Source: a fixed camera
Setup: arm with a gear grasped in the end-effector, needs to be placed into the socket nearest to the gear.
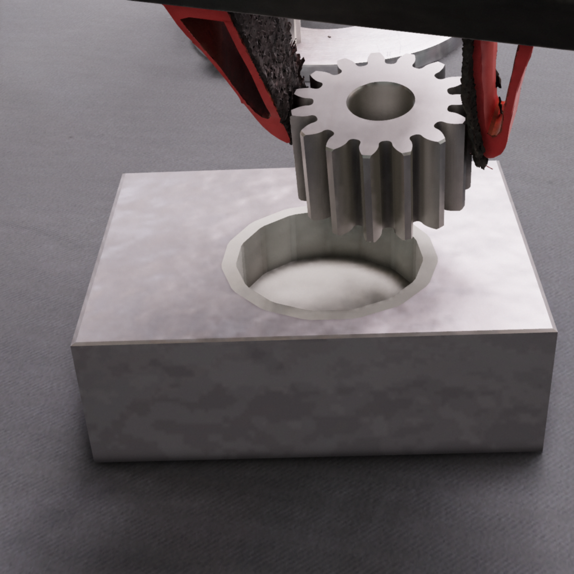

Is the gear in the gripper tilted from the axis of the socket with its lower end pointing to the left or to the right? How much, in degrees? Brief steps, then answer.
Lower end at [383, 186]
20 mm back along its center line: [381, 119]
If it were straight, that would be at [384, 111]
The difference has a component of 3.2 px to the left
At about 4.26 px/mm, that's 3.2 / 4.26 = 0.8 mm
Its rear end leans asin(0.8 / 20) = 2° that way, so its lower end points to the right
So: Right, 2 deg
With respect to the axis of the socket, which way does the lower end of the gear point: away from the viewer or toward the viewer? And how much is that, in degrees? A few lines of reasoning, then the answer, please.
If it were straight, the gear would be seen about 61° from end-on
It's seen about 51° from end-on
Its rear end leans 61 - 51 = 10° toward the viewer, so its lower end points away from the viewer
So: Away, 10 deg
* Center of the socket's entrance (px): [329, 256]
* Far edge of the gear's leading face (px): [380, 135]
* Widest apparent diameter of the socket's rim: 185 px
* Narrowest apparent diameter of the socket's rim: 100 px
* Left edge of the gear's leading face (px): [297, 190]
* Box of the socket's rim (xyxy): [237, 210, 422, 310]
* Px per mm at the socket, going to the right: 3.9
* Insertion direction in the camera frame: [0.04, 0.83, 0.56]
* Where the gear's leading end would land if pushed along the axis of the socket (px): [382, 255]
